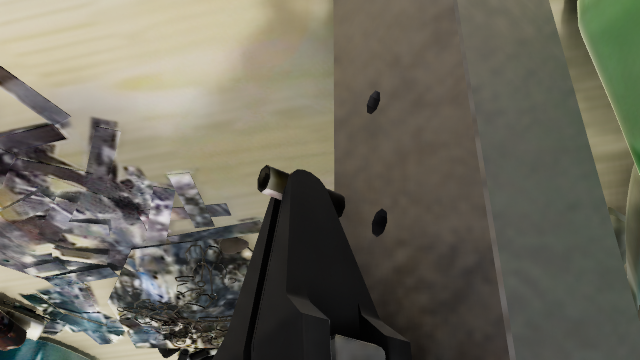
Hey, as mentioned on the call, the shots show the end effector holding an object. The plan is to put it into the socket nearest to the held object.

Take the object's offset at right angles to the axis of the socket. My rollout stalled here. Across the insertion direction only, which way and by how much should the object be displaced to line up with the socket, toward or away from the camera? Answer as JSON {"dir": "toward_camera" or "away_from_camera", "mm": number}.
{"dir": "away_from_camera", "mm": 3}
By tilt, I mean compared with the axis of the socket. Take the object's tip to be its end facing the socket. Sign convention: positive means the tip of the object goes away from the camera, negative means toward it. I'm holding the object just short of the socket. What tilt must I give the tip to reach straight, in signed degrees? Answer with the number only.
-5
